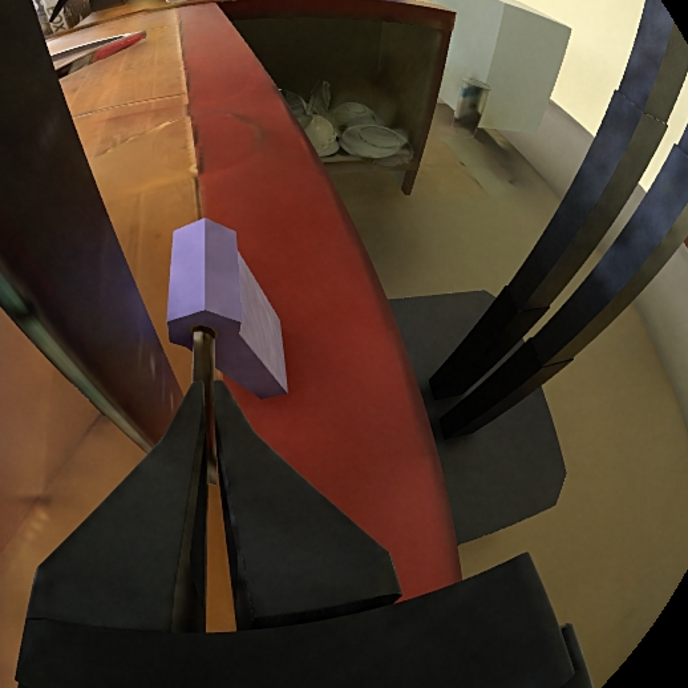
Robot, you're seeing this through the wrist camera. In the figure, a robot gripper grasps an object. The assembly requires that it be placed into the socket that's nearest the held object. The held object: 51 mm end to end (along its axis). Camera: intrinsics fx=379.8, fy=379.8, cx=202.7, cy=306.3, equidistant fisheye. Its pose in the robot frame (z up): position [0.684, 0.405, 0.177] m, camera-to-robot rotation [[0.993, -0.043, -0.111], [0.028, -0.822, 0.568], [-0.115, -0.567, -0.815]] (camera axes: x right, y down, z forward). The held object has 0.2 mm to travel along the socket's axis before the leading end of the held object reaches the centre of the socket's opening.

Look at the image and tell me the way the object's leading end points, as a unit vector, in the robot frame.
[-0.03, 1.00, -0.03]
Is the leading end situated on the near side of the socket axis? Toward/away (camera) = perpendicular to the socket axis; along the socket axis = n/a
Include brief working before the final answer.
Leading end at [203, 336], socket at [204, 332]
Gap along the axis ≈ 0.2 mm
Pushed straight in, it lands at [203, 336]
Its miss has a component of 3.2 px to the far side
Scale that way ≈ 1.49 px/mm
Offset = 3.2 / 1.49 = 2.1 mm
Final answer: No
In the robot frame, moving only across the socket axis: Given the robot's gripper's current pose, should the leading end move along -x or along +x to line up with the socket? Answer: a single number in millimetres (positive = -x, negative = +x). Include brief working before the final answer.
Move right ≈ 0.1 mm, along [0.99, 0.02, -0.12]
Move to the far side ≈ -2.1 mm, along [-0.12, 0.00, -0.99]
x: 0.1 × 0.99 + -2.1 × -0.12 = 0.4 mm
Final answer: -0.4
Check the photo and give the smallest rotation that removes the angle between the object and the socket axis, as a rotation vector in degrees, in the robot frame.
[2, 0, 0]
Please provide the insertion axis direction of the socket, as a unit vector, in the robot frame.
[-0.02, 1.00, 0.00]
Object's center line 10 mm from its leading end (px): [203, 362]
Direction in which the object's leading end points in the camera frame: [0.00, -0.80, 0.60]
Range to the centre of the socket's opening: 12.9 cm
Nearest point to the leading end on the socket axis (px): [204, 333]
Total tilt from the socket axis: 2°
